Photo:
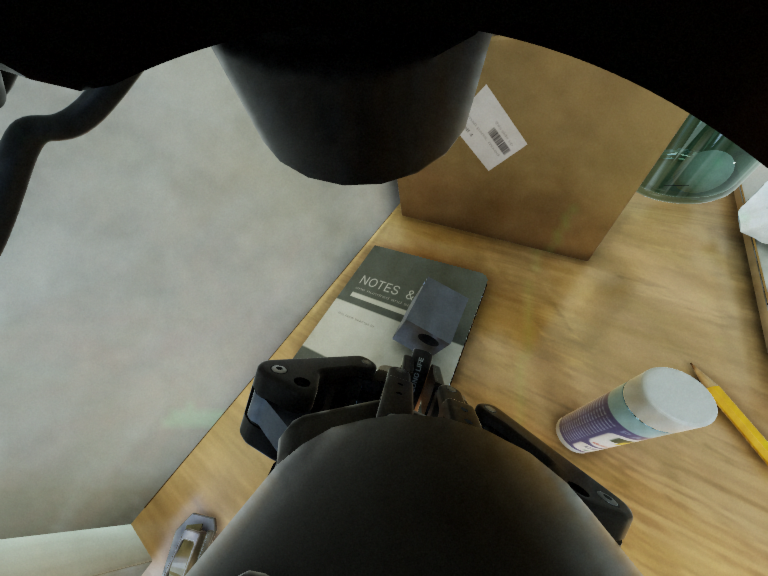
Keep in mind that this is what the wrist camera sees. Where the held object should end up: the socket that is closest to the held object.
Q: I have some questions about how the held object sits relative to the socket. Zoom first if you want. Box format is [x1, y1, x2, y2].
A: [360, 300, 460, 400]
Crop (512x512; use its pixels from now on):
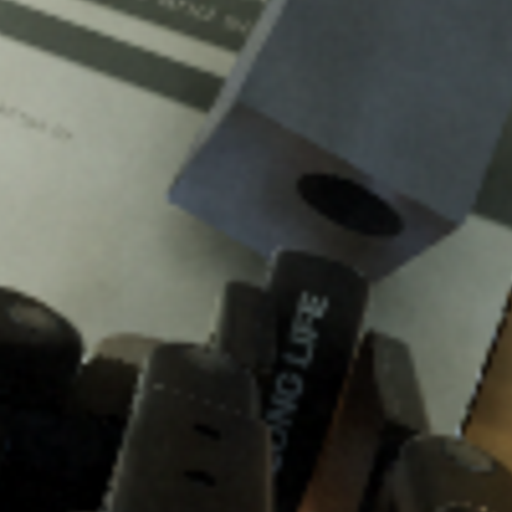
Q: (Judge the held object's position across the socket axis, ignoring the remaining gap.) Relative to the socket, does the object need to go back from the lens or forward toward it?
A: Forward toward the lens, 6.2 mm.
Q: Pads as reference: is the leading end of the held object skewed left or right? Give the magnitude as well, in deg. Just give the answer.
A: 1° left
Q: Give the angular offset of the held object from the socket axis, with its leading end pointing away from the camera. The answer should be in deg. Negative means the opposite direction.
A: -10
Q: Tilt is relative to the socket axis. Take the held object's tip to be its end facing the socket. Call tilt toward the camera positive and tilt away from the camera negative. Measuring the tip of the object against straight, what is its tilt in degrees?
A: +10°
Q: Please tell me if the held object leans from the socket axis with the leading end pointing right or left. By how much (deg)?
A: 8° left
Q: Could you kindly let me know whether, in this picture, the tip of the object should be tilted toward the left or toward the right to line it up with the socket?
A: The tip should be tilted toward the right.
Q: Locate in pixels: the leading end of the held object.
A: (324,266)
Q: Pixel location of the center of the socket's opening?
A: (349,206)
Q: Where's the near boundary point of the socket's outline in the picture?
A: (358,184)
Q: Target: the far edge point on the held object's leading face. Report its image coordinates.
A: (319,274)
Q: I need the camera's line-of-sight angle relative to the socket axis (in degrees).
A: 66
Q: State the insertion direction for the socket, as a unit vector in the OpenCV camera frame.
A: [0.46, -0.74, 0.48]
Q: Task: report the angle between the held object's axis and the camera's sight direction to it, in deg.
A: 80
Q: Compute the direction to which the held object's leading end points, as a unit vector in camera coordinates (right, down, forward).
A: [0.32, -0.88, 0.36]
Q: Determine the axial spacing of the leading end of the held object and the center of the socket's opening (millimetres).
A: 7.0
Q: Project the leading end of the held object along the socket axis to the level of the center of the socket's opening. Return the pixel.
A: (343,223)
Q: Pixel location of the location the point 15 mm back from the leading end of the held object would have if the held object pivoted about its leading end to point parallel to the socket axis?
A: (280,364)
